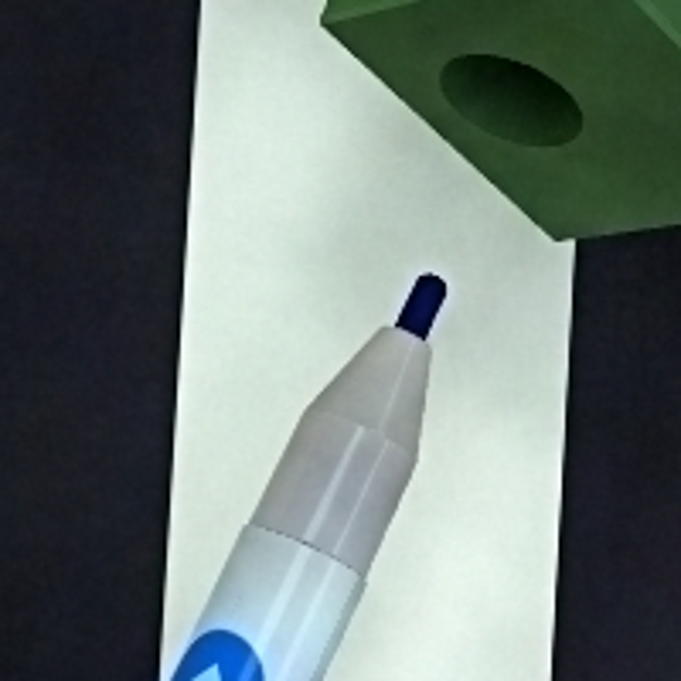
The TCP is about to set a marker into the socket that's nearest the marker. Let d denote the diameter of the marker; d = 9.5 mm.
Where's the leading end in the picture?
(436, 276)

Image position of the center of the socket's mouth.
(511, 101)

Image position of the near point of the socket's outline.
(526, 64)

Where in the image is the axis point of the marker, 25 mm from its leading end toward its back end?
(287, 594)

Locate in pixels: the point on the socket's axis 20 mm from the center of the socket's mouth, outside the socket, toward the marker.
(412, 335)

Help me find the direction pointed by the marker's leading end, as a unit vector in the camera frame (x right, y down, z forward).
[0.40, -0.87, 0.29]

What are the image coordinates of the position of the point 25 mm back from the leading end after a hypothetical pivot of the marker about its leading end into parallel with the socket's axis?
(306, 584)

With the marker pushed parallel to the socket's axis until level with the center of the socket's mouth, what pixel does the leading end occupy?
(493, 142)

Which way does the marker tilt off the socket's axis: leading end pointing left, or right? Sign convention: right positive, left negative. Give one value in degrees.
2

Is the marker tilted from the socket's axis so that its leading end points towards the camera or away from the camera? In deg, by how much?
towards, 11 degrees

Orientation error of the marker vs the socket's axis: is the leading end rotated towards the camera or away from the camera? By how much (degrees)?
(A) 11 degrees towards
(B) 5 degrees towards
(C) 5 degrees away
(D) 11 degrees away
A

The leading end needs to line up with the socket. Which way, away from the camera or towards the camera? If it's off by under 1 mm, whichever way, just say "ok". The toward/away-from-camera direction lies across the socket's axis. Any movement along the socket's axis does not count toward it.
towards
